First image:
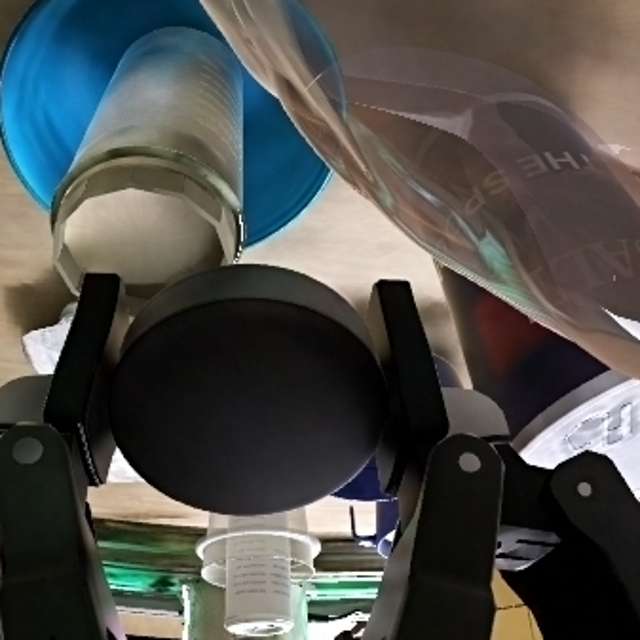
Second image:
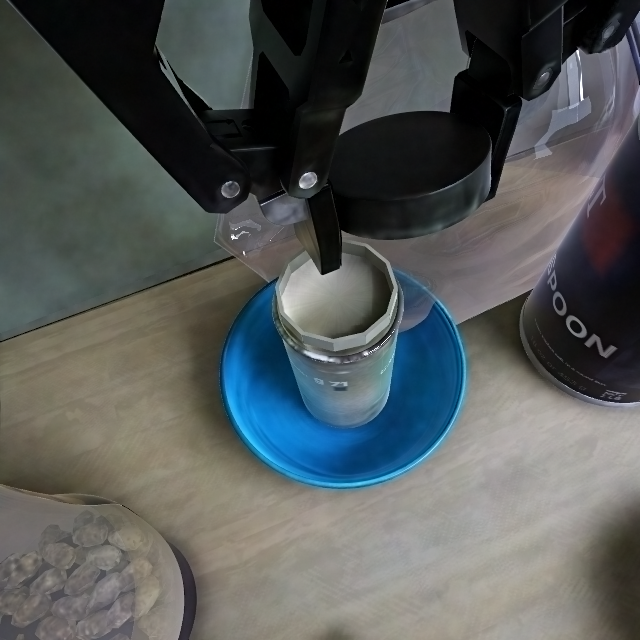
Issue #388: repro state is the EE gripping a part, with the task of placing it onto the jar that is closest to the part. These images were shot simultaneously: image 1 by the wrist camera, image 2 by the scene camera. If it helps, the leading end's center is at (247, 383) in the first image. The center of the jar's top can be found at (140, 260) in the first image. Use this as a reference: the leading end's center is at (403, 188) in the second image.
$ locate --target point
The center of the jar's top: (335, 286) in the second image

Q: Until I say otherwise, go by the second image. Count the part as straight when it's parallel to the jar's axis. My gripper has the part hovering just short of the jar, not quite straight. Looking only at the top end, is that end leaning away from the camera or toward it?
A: Away from the camera.
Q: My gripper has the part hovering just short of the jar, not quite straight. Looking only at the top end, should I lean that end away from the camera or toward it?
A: Toward the camera.
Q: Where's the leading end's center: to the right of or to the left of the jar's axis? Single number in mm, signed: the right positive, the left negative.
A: 22
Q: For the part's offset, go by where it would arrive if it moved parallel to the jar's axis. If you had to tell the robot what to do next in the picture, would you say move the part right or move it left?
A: I'd say move it left.
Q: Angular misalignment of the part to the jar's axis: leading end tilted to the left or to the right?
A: right
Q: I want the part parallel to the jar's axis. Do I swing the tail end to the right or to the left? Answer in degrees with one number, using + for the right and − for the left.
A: 8.9
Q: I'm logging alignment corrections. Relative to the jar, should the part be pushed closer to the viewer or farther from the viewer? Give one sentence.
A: It should be pushed closer to the viewer.
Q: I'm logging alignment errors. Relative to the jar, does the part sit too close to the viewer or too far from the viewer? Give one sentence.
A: It sits too far from the viewer.
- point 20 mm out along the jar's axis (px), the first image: (128, 322)
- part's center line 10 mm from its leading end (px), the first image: (247, 415)
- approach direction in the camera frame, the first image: [0.01, -0.68, 0.73]
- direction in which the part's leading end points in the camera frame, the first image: [0.01, -0.43, 0.91]
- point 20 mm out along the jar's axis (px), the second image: (332, 254)
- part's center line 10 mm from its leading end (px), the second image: (399, 158)
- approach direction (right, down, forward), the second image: [0.08, 0.47, 0.88]
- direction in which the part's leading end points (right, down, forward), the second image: [0.22, 0.68, 0.70]
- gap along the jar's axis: 36 mm
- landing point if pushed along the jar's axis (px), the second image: (396, 257)
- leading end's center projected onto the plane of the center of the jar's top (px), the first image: (247, 260)
